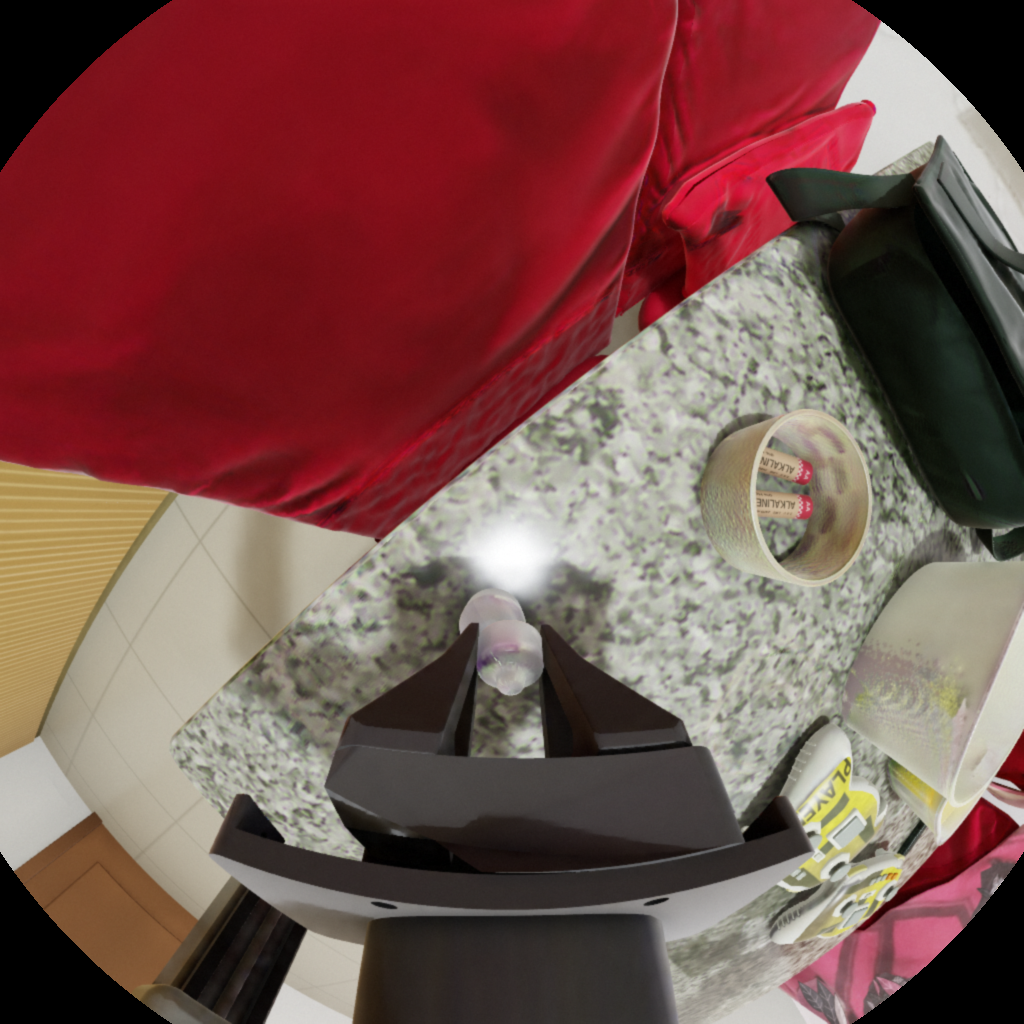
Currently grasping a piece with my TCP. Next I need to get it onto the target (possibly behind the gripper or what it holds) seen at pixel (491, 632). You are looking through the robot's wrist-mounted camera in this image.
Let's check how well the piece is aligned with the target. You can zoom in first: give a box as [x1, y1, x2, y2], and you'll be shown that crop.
[430, 560, 610, 740]
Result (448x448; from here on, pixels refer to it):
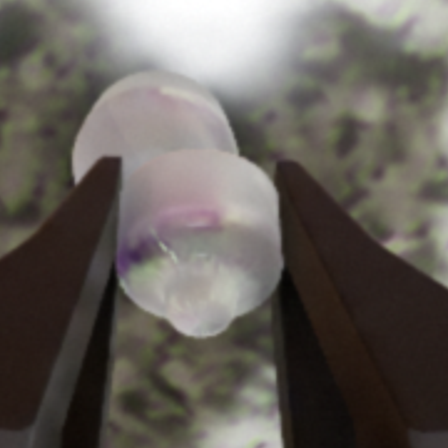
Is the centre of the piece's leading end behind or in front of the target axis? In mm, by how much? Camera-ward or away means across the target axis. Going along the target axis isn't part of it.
in front, 5.3 mm
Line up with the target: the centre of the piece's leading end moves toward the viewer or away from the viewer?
away
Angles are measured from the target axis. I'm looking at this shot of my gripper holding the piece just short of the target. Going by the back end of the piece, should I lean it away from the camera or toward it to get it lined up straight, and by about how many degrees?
Toward the camera, 28°
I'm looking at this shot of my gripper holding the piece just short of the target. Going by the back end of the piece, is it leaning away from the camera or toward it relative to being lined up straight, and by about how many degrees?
Away from the camera, 28°
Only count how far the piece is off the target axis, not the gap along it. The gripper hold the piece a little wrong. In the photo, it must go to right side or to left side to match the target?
Left side
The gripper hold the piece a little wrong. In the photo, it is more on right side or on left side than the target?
Right side
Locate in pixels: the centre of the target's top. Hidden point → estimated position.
(154,179)
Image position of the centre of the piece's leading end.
(198,205)
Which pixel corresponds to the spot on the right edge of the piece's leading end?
(279,205)
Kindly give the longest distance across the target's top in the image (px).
101 px
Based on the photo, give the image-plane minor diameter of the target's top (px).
94 px
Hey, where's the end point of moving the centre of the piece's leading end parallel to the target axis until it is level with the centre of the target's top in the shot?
(195,150)
